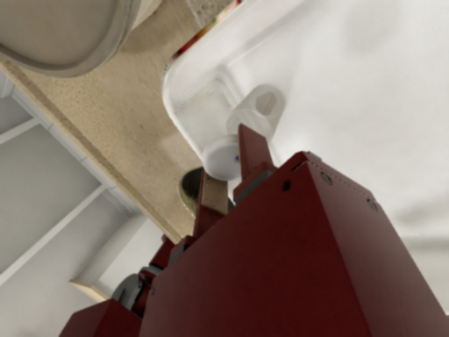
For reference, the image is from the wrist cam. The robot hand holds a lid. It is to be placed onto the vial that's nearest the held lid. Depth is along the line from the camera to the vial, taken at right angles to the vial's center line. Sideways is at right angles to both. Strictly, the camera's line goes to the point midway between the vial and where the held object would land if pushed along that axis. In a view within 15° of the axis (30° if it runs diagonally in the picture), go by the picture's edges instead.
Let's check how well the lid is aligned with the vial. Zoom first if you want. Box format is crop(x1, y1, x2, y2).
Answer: crop(180, 100, 290, 210)
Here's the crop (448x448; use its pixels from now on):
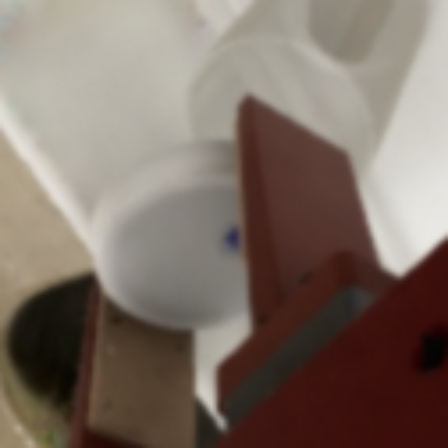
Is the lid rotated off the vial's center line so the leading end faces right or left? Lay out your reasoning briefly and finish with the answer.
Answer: Leading end at (202,225)
10 mm back along its center line: (207,262)
If it were straight, that would be at (182,257)
The difference has a component of 24.2 px right
At about 5.26 px/mm, that's 24.2 / 5.26 = 4.6 mm
Its back end leans asin(4.6 / 10) = 27° that way, so its leading end points left
Final answer: left
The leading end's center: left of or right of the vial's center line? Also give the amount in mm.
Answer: left, 1.9 mm
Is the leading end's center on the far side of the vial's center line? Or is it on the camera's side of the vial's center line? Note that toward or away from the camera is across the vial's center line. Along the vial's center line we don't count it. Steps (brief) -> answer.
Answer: Leading end at (202,225), vial at (276,129)
Gap along the axis ≈ 17.4 mm
Pushed straight on, it lands at (234,176)
Its miss has a component of 62.8 px away from the camera
Scale that way ≈ 3.87 px/mm
Offset = 62.8 / 3.87 = 16.2 mm
Final answer: far side
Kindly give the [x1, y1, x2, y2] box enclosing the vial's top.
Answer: [184, 35, 375, 211]
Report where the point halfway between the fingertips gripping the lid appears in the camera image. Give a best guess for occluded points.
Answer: (212,226)
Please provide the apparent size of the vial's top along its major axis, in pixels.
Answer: 201 px
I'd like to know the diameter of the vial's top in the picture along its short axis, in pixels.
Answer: 163 px
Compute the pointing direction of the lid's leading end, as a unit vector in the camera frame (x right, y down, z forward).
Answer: [-0.08, -0.73, 0.68]
